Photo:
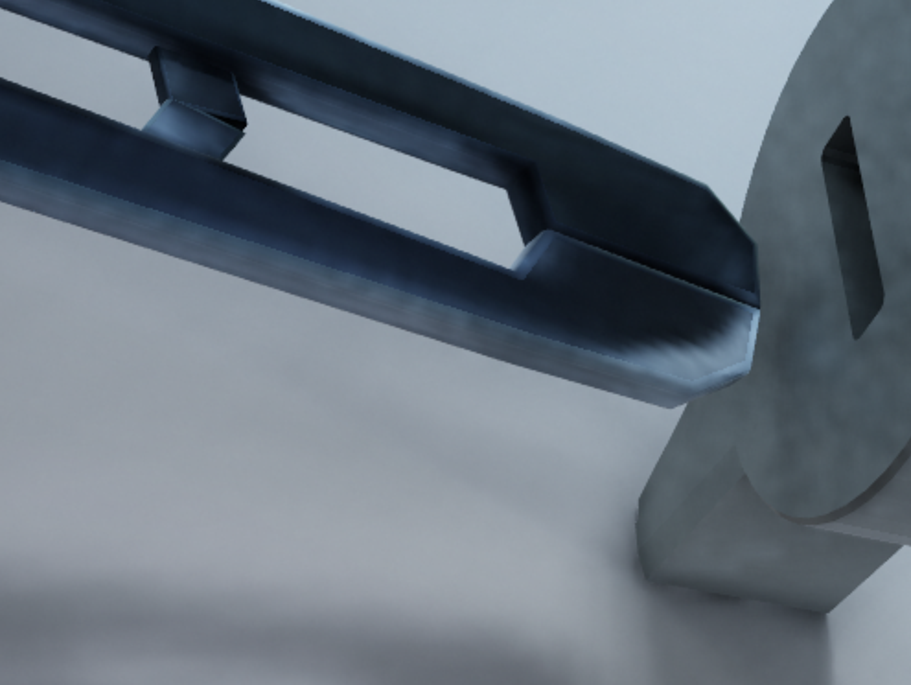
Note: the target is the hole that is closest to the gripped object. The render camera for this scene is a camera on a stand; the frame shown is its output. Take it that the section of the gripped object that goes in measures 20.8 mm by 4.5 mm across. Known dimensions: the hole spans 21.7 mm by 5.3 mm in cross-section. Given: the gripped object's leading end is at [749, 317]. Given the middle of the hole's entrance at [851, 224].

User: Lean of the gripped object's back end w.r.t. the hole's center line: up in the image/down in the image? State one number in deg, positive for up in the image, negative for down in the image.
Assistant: +6
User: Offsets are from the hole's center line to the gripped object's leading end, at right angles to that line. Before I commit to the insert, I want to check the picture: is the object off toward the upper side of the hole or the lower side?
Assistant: It's off toward the lower side in the picture.
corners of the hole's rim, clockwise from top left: [848, 110], [886, 302], [854, 345], [819, 154]
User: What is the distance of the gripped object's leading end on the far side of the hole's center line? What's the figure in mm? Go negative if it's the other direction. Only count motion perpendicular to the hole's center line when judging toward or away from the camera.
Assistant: +8.0
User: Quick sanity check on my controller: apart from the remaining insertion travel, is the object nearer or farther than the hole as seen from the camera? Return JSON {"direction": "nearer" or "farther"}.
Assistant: {"direction": "farther"}
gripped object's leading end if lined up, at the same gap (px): [814, 215]
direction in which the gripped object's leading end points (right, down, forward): [0.84, 0.28, 0.47]
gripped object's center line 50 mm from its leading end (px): [182, 110]
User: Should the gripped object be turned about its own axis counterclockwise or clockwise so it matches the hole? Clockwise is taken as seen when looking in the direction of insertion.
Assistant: counterclockwise
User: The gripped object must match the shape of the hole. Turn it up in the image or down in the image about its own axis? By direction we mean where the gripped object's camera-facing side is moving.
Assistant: up
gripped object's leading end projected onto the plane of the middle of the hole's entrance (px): [785, 326]
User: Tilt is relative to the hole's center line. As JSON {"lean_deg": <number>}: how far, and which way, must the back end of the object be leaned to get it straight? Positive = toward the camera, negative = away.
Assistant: {"lean_deg": -5}
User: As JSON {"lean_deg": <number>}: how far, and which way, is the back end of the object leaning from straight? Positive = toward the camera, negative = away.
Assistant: {"lean_deg": 5}
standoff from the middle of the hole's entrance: 3.4 mm
